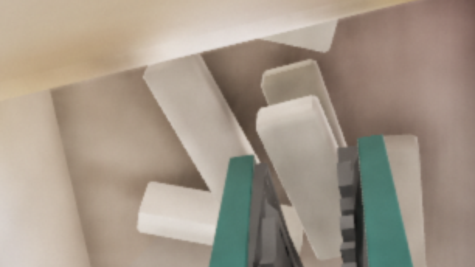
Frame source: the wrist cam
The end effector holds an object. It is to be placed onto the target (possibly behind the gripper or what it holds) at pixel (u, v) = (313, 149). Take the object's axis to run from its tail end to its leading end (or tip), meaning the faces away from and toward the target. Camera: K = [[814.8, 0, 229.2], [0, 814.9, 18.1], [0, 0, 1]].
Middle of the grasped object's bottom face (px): x=317, y=170
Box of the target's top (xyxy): [258, 70, 365, 221]
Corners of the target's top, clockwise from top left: x=258, y=85, x=315, y=70, x=365, y=210, x=312, y=221
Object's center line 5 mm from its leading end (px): x=317, y=190
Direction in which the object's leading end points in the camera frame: [0.09, -0.52, 0.85]
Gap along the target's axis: 11.2 mm
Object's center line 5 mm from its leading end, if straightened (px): x=316, y=188
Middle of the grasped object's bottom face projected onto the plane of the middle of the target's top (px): x=318, y=133

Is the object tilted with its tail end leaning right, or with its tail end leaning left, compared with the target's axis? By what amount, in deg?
Right, 1.0 deg

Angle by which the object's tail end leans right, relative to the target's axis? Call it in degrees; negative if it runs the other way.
1.0

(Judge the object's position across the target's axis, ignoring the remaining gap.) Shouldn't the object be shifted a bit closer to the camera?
No

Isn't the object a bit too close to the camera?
Yes

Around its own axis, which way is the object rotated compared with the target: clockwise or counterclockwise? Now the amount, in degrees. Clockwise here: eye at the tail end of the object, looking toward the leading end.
Counterclockwise, 1.1 deg

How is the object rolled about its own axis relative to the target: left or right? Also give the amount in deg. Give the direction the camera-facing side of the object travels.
Left, 1.1 deg

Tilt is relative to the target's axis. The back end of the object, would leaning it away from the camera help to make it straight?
No

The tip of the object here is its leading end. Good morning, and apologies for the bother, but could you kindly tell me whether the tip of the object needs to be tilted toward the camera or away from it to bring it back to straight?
Away
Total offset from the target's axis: 3.8 mm
